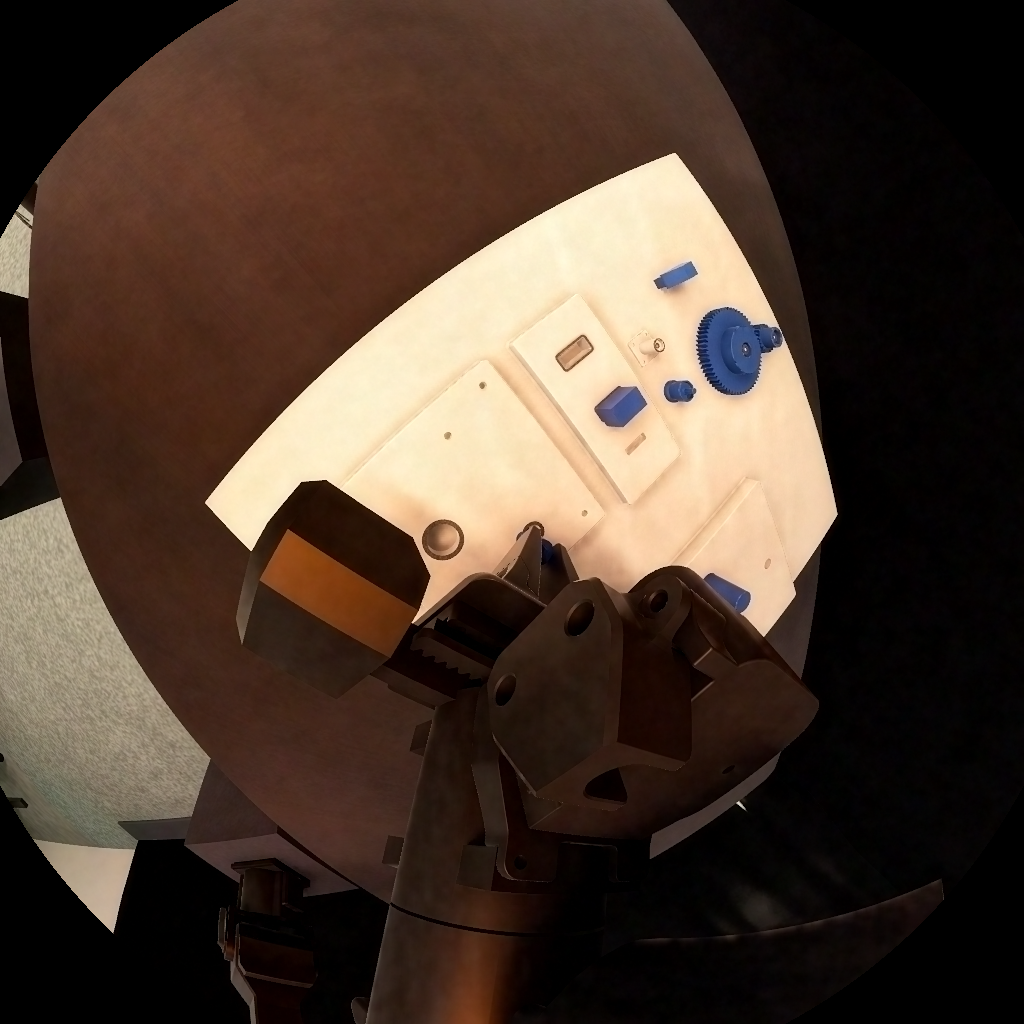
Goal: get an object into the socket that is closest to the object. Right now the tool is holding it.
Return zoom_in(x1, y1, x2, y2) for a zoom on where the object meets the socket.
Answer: zoom_in(470, 490, 570, 590)
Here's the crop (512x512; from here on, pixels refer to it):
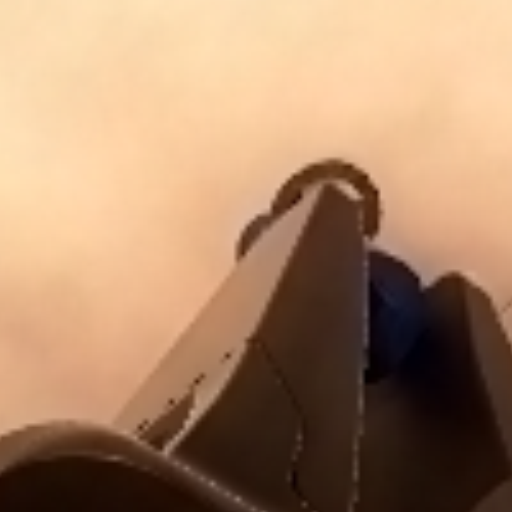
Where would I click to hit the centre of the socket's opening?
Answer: [326, 218]
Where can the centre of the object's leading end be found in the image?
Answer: [273, 248]
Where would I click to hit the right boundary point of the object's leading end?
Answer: [311, 245]
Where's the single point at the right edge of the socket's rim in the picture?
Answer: [365, 214]
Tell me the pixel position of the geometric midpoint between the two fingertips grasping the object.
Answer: [354, 257]
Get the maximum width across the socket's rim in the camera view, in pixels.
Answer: 83
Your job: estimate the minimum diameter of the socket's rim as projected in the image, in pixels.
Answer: 74
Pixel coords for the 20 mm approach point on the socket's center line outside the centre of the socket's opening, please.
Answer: [397, 275]
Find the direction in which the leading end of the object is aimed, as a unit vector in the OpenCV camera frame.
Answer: [-0.26, -0.18, 0.95]
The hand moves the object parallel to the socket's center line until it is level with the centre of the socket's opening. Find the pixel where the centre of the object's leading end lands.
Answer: [260, 237]
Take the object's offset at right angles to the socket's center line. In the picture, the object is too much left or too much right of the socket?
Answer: Too much left
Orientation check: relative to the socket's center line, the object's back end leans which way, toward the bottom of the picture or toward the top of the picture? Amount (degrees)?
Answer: Can't tell exactly from this view: probably between 22° up and 13° down. I'd look again from closer, or from another side.
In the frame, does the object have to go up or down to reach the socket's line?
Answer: It has to go up in the frame.
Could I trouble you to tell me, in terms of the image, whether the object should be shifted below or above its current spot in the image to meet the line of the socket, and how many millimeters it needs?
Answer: Above, 1.4 mm
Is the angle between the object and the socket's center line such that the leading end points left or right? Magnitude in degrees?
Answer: Unclear from this view: somewhere between 19° left and 16° right. I'd look again from closer, or from another side.
